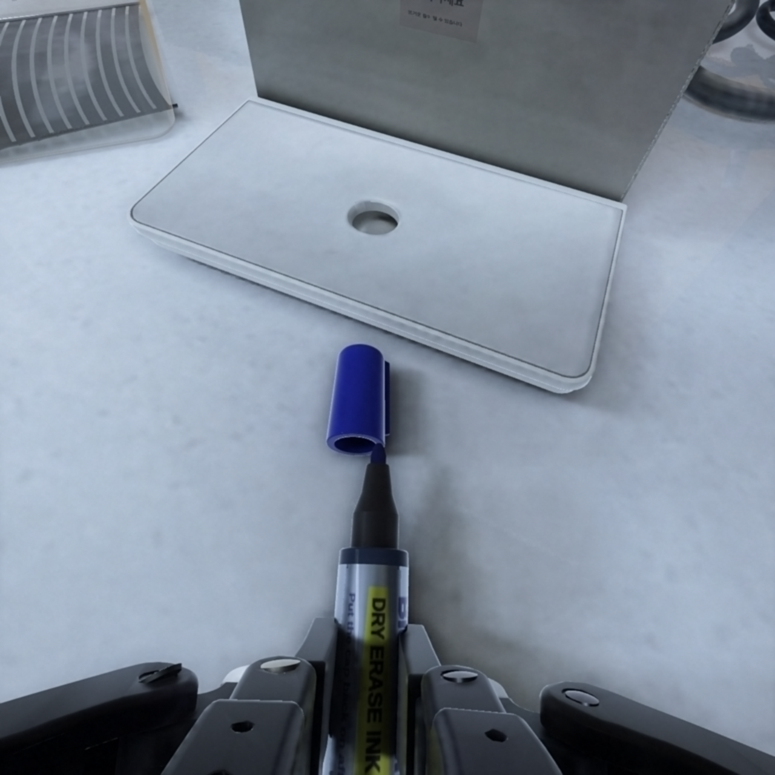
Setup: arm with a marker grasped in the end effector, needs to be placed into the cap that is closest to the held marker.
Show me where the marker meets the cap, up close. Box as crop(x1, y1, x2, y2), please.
crop(320, 370, 480, 530)
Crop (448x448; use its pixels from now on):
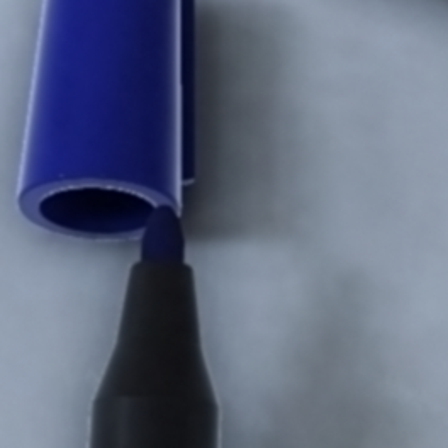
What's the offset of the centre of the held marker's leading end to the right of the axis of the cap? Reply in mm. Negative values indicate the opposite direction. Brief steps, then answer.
Leading end at (164, 204), cap at (98, 210)
Gap along the axis ≈ 2.8 mm
Pushed straight in, it lands at (165, 180)
Its miss has a component of 65.5 px right
Scale that way ≈ 9.06 px/mm
Offset = 65.5 / 9.06 = 7.2 mm
So: 7.2
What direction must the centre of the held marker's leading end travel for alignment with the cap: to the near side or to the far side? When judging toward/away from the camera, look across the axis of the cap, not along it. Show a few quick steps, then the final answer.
Leading end at (164, 204), cap at (98, 210)
Gap along the axis ≈ 2.8 mm
Pushed straight in, it lands at (165, 180)
Its miss has a component of 33.9 px to the near side
Scale that way ≈ 3.61 px/mm
Offset = 33.9 / 3.61 = 9.4 mm
So: Far side
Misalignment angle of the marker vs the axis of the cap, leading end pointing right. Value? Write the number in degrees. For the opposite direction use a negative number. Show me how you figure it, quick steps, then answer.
Leading end at (164, 204)
20 mm back along its center line: (156, 396)
If it were straight, that would be at (157, 392)
The difference has a component of 0.9 px left
At about 10.11 px/mm, that's 0.9 / 10.11 = 0.1 mm
Its back end leans asin(0.1 / 20) = 0° that way
So: 0
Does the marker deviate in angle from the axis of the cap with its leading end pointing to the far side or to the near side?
Near side
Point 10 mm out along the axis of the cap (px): (92, 295)
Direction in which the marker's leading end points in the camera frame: [0.04, -0.91, 0.42]
